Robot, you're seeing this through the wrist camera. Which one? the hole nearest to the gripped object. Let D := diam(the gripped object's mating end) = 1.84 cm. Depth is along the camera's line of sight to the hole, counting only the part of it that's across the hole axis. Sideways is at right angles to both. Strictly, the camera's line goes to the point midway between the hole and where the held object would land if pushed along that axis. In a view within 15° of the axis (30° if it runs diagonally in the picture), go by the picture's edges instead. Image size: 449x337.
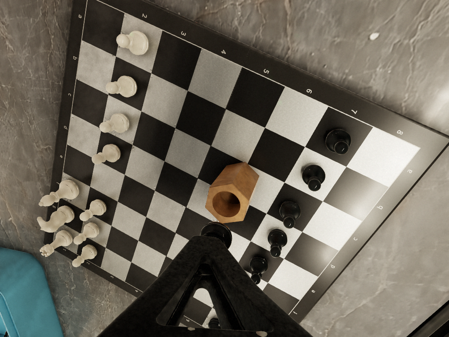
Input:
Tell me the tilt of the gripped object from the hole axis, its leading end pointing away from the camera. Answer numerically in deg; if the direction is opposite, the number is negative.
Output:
-0.4
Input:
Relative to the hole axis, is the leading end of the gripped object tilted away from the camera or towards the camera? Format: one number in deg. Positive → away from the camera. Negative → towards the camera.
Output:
-0.4
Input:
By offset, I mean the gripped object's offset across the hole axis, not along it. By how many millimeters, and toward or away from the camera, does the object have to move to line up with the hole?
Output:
4.4 mm toward the camera.
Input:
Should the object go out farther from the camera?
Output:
No
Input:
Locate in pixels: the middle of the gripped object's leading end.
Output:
[217, 234]
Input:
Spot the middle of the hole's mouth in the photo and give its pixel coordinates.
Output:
[226, 204]
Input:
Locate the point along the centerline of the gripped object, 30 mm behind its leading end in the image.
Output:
[199, 270]
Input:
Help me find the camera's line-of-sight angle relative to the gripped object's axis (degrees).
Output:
38.4°
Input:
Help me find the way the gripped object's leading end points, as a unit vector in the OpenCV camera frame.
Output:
[0.26, -0.35, 0.90]
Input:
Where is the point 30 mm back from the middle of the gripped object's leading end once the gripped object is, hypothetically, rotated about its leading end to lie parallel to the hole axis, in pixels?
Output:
[199, 269]
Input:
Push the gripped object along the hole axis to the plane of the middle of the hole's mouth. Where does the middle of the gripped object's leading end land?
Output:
[228, 212]
